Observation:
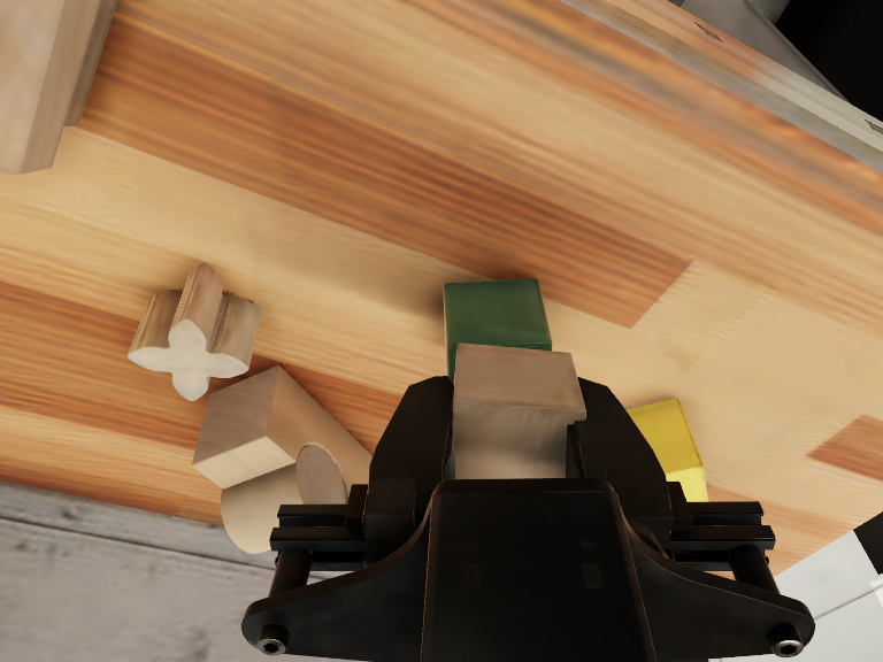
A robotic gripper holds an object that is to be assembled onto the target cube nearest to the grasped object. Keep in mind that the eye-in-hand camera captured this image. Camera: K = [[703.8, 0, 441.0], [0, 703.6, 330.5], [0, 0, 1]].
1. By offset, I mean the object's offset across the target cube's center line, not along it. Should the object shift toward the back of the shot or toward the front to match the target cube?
Toward the back
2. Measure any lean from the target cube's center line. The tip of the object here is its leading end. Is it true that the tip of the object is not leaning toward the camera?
Yes
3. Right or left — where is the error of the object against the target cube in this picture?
Right
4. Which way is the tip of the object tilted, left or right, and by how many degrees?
Right, 2 degrees
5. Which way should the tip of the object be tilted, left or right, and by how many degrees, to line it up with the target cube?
Left, 2 degrees
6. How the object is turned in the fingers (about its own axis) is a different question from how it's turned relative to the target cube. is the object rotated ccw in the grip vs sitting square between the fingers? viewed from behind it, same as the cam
no
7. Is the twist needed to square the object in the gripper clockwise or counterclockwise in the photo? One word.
counterclockwise
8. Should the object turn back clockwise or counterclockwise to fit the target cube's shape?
counterclockwise
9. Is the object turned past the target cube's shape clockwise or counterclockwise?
clockwise
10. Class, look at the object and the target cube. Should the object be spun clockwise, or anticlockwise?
anticlockwise
